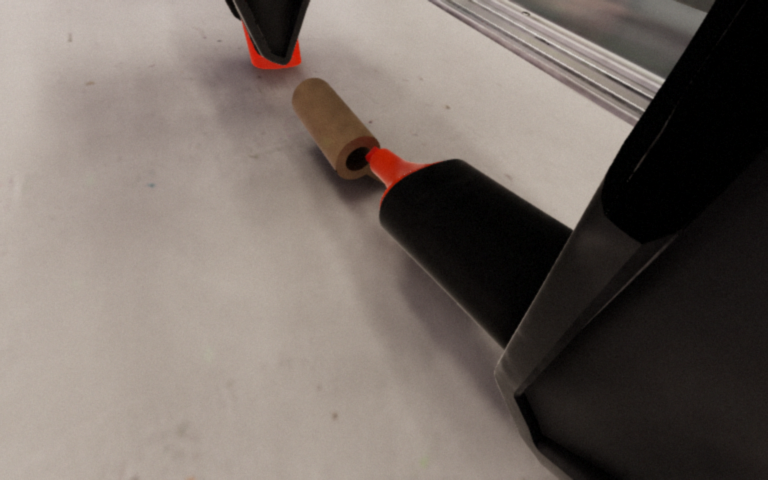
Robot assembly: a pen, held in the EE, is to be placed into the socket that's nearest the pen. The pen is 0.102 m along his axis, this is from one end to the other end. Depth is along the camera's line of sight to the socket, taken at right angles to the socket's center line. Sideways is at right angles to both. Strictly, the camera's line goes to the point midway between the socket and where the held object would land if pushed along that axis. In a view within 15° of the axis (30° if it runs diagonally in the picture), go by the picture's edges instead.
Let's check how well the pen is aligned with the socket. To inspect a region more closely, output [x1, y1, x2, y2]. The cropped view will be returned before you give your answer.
[320, 100, 450, 230]
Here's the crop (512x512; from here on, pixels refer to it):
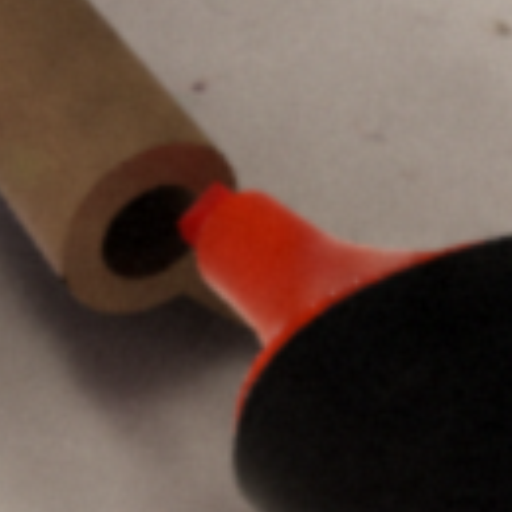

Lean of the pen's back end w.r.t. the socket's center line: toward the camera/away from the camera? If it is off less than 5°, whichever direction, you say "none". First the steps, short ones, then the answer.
If it were straight, the pen would be seen about 49° from end-on
It's seen about 39° from end-on
Its back end leans 49 - 39 = 10° toward the camera, so its leading end points away from the camera
Final answer: toward

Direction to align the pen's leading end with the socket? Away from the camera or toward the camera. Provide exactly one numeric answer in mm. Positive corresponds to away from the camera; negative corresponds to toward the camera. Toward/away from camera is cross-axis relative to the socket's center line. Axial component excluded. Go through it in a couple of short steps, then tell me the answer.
Leading end at [195, 205], socket at [153, 233]
Gap along the axis ≈ 0.7 mm
Pushed straight in, it lands at [191, 200]
Its miss has a component of 0.4 px toward the camera
Scale that way ≈ 8.62 px/mm
Offset = 0.4 / 8.62 = 0.0 mm
Final answer: 0.0

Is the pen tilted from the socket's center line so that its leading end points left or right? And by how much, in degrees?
left, 8°
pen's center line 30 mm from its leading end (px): [443, 398]
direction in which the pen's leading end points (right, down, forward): [-0.54, -0.60, 0.58]
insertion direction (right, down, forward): [-0.53, -0.75, 0.40]
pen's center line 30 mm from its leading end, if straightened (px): [419, 476]
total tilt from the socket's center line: 13°
